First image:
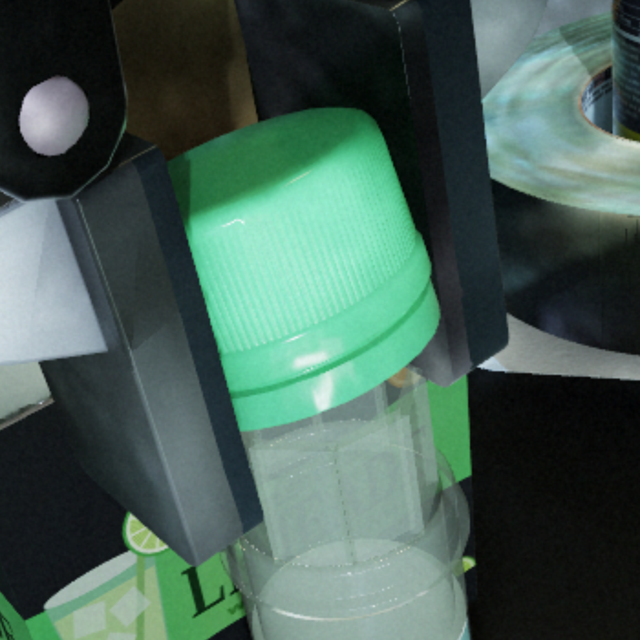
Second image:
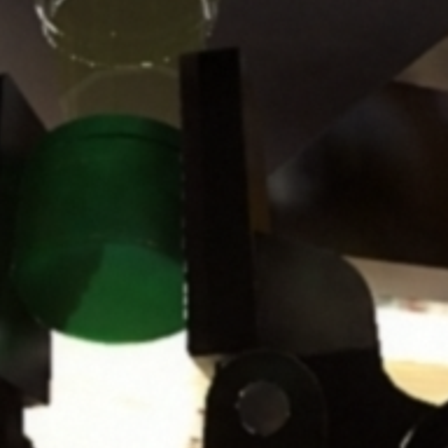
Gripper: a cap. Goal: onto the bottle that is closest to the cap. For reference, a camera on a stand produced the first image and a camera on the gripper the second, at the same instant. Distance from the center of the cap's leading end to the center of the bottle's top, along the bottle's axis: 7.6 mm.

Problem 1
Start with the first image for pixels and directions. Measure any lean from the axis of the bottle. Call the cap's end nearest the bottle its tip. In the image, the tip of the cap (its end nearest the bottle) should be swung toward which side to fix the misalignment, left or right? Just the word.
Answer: left

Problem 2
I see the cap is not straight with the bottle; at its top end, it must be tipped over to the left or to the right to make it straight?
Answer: It must be tipped to the right.

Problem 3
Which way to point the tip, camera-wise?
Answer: Away from the camera.

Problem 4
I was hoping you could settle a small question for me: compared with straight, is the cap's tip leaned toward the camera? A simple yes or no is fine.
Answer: Yes

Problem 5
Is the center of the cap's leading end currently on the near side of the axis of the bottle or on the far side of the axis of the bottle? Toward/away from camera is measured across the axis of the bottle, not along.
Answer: Near side

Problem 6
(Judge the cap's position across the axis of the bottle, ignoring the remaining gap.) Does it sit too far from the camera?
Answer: No.

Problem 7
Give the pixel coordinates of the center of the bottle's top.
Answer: (315, 386)

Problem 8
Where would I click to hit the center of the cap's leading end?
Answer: (302, 355)

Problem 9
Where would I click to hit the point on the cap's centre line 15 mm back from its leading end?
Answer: (242, 203)

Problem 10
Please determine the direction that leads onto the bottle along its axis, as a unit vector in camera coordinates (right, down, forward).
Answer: [0.23, 0.79, 0.57]

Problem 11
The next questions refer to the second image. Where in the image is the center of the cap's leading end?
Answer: (120, 176)

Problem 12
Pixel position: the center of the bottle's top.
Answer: (135, 106)

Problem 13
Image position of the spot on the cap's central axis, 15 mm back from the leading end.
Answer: (113, 272)

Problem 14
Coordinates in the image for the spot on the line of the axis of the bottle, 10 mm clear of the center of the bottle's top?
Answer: (140, 175)

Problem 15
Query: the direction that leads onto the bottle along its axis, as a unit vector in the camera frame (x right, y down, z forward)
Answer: [-0.05, -0.88, 0.47]

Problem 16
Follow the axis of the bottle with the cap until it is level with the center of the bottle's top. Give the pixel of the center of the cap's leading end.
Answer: (117, 125)

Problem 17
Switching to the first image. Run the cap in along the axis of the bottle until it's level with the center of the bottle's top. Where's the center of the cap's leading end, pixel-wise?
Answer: (315, 422)

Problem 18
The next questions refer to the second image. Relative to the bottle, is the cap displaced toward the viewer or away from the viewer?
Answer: Away from the viewer

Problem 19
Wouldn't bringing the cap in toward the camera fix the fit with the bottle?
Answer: Yes

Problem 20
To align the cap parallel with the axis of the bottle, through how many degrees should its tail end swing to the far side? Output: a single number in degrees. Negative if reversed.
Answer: 13.2

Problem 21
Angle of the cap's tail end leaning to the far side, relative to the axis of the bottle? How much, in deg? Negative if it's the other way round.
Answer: -13.2
